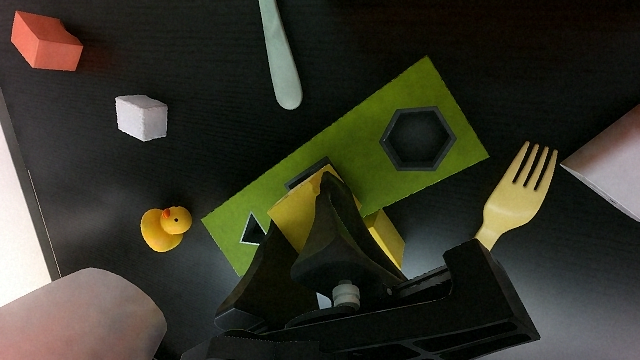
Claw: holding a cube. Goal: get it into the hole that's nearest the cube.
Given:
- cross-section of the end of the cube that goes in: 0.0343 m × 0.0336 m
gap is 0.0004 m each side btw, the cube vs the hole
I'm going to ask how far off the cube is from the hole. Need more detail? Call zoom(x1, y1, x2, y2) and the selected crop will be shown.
zoom(260, 140, 390, 270)
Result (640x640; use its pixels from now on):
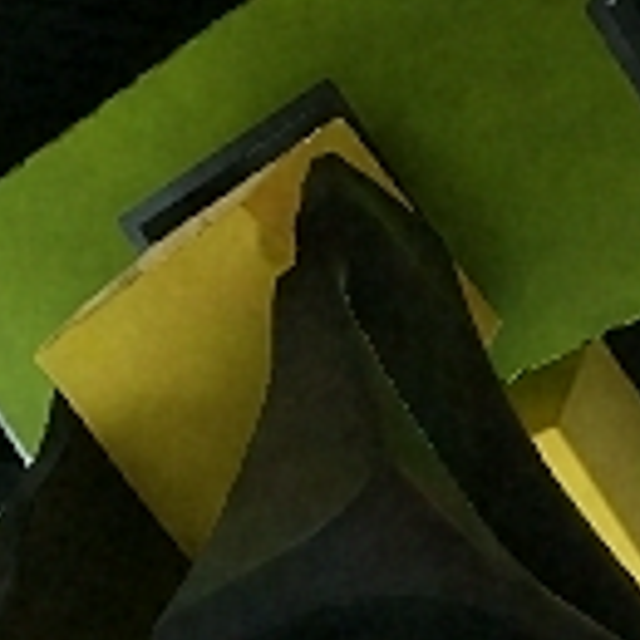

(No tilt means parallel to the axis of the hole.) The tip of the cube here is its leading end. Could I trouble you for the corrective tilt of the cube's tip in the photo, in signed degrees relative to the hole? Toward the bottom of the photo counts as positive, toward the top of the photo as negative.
+2°

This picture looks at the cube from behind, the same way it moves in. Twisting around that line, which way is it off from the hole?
Counterclockwise.

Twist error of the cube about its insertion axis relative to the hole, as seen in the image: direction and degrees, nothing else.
counterclockwise 2°

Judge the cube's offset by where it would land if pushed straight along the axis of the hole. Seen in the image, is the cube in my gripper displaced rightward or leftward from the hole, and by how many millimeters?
Rightward, 4 mm

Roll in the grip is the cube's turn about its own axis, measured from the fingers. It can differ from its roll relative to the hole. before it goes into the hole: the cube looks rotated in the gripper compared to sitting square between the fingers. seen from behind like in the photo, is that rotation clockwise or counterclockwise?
clockwise

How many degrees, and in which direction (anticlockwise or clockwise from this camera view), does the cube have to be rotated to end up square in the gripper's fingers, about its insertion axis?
2°, anticlockwise

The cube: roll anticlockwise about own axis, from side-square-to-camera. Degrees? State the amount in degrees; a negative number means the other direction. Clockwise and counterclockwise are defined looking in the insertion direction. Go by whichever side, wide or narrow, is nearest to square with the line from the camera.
-18

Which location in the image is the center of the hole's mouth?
(299,273)

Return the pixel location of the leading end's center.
(321,282)

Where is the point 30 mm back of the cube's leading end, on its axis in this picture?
(242,387)

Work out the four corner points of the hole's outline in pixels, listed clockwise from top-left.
(136,224), (329,98), (476,325), (271,430)

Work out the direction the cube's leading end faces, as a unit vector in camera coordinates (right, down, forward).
[0.30, -0.32, 0.90]

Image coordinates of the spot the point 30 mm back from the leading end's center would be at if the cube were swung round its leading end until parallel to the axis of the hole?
(224,376)

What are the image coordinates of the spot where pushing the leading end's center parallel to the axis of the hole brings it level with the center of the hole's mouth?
(329,274)

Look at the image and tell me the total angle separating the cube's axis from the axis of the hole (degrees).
4 degrees
